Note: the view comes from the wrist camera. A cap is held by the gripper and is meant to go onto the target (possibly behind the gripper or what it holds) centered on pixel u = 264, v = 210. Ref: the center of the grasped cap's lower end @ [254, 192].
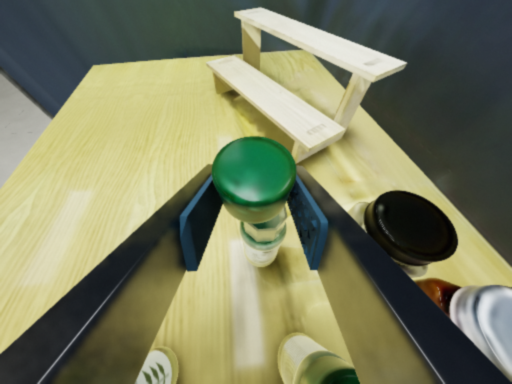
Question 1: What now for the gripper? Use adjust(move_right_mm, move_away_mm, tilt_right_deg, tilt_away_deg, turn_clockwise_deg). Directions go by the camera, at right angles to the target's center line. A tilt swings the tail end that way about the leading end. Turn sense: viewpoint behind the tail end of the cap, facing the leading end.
adjust(6.3, 0.0, 0, 5, 0)
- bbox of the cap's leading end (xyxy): [221, 165, 287, 223]
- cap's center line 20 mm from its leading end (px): [254, 169]
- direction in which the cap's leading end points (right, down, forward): [0.00, 0.47, 0.88]
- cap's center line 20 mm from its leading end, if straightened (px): [254, 166]
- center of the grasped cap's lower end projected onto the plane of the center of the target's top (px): [254, 209]
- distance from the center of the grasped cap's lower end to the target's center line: 6.3 mm
